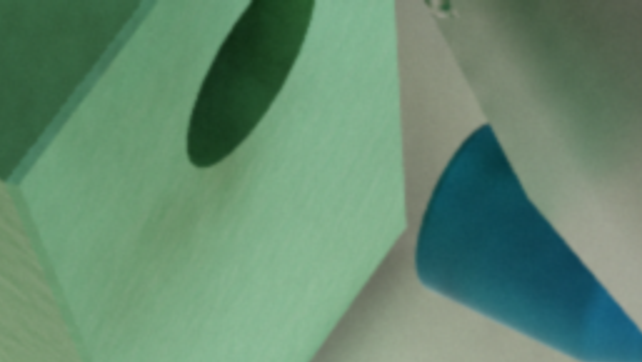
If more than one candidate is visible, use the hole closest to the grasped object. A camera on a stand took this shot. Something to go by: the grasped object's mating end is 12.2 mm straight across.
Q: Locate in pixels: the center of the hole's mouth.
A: (252, 68)
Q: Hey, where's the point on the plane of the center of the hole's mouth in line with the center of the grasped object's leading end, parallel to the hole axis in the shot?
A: (256, 77)
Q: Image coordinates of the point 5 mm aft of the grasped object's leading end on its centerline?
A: (522, 233)
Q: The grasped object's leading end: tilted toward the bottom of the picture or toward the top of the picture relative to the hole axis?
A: Down
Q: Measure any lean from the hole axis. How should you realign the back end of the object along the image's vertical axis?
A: Tilt it down
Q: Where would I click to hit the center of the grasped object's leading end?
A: (458, 202)
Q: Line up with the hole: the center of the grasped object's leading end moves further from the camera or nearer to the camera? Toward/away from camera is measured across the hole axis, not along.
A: Nearer
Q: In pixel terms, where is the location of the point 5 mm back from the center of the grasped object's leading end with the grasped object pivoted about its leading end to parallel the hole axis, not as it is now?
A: (520, 241)
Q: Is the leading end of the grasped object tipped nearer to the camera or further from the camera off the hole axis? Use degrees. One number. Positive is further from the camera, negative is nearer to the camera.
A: 6
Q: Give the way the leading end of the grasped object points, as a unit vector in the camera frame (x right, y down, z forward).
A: [-0.86, -0.46, 0.21]
